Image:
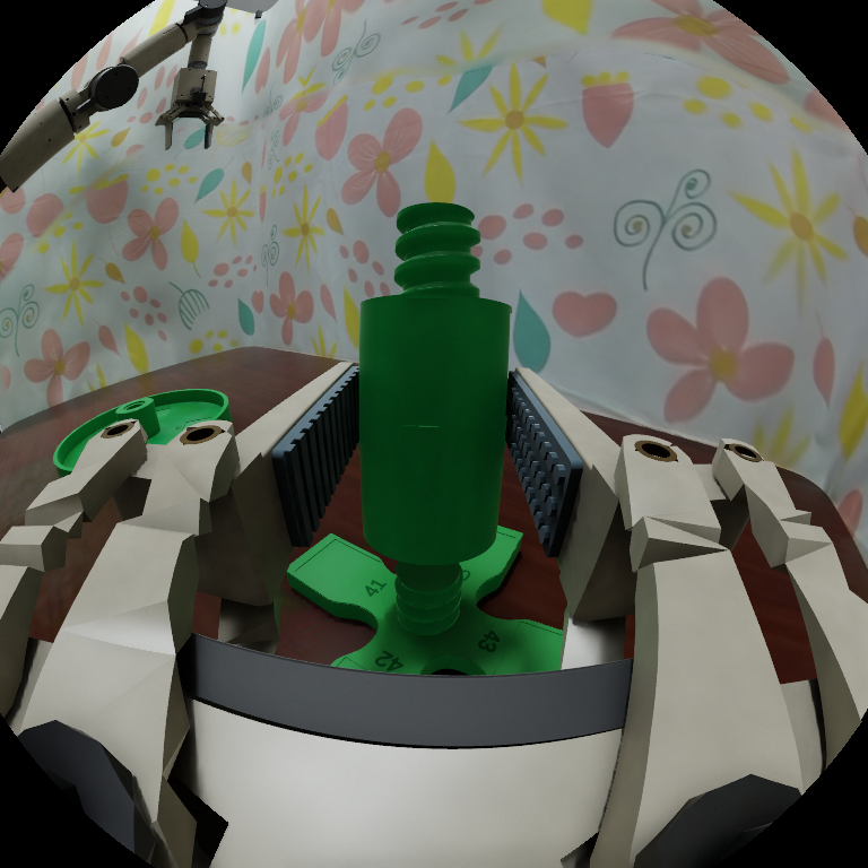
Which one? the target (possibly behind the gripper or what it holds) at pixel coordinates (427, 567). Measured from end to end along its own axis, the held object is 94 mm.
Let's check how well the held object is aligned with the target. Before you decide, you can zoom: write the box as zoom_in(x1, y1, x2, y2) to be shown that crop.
zoom_in(300, 240, 710, 650)
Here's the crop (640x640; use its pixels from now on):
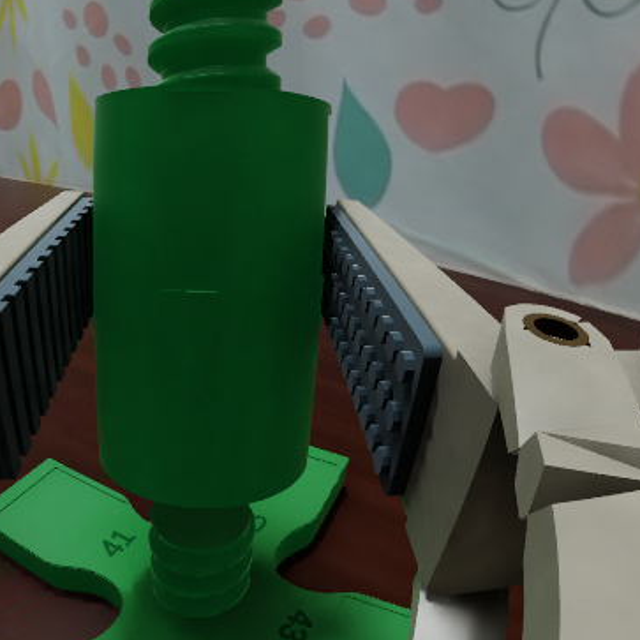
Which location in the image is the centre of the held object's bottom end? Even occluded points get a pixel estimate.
(203, 450)
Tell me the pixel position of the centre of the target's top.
(200, 512)
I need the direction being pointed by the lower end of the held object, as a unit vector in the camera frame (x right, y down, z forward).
[-0.03, 0.97, 0.22]
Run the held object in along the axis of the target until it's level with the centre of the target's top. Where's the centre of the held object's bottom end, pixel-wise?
(202, 504)
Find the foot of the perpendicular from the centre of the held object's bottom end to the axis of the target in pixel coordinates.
(200, 458)
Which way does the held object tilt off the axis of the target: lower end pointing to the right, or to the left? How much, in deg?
Left, 0.8°
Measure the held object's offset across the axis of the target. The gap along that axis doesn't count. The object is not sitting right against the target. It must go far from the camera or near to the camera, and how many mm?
Near to the camera, by 2.5 mm.
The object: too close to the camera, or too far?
Too far
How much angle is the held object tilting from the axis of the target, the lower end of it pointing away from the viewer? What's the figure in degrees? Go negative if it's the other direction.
-11.5
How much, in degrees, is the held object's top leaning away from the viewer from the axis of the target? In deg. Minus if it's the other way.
11.5
